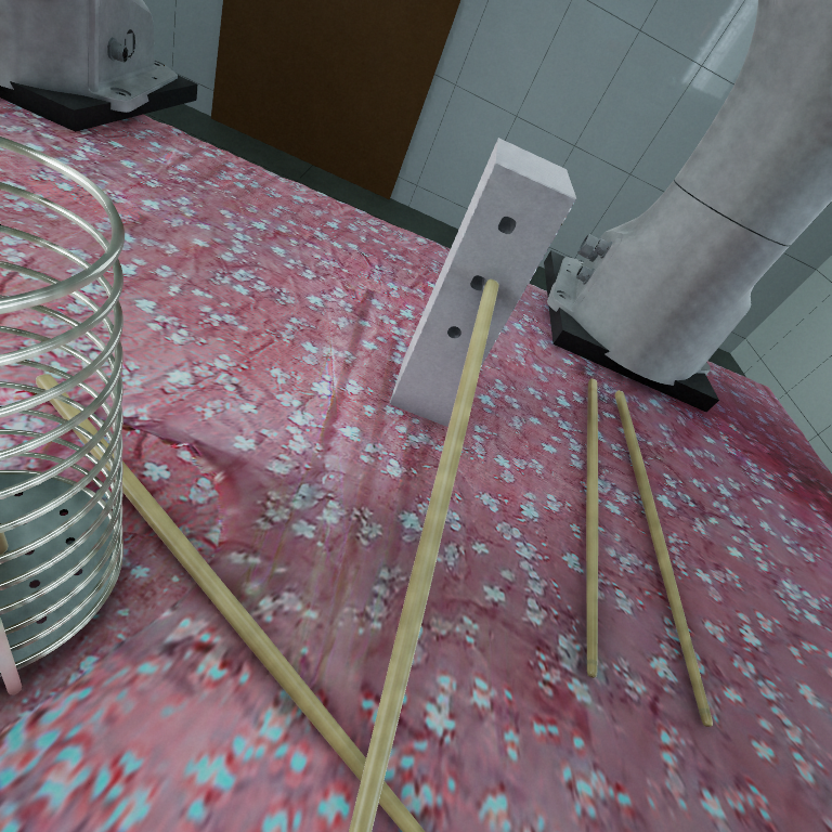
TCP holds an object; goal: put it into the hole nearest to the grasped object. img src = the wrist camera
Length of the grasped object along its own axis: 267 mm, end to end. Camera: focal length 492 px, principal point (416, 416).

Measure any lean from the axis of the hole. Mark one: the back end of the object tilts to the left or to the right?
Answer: left
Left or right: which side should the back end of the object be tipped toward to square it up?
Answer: Right
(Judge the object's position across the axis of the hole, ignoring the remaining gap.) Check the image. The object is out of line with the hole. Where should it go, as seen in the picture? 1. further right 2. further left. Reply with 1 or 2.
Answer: 2
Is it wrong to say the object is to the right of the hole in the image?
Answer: No
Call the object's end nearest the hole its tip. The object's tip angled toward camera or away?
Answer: toward
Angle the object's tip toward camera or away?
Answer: away
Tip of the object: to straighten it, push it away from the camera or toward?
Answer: Away
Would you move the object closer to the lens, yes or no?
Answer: No
